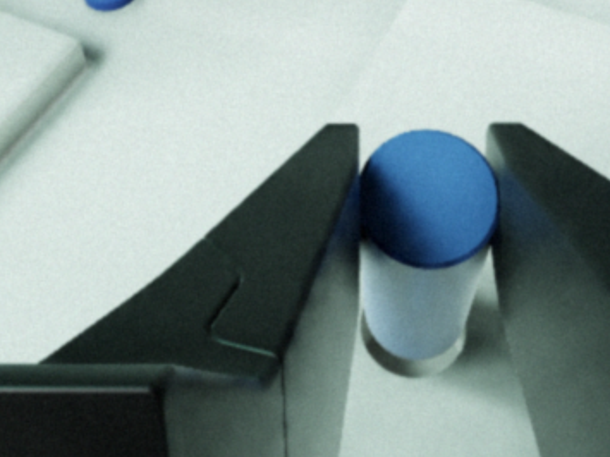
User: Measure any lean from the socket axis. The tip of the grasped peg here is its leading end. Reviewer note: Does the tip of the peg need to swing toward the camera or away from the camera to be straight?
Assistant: The tip needs to swing 14° toward the camera.

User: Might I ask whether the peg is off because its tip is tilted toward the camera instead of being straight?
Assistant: No

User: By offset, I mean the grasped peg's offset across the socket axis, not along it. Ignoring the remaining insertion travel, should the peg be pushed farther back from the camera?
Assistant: Yes.
